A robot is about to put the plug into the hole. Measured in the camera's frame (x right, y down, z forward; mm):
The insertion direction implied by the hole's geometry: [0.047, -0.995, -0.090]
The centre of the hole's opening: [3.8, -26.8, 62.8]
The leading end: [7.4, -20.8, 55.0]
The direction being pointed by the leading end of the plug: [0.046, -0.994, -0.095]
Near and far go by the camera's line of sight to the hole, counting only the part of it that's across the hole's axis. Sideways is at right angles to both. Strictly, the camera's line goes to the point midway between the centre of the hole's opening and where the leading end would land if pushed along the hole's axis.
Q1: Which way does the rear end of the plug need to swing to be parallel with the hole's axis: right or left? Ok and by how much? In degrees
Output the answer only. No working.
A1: 0°
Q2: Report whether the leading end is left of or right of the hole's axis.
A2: Right
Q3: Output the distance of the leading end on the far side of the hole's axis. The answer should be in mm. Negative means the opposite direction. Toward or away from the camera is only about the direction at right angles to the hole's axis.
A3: -8.0
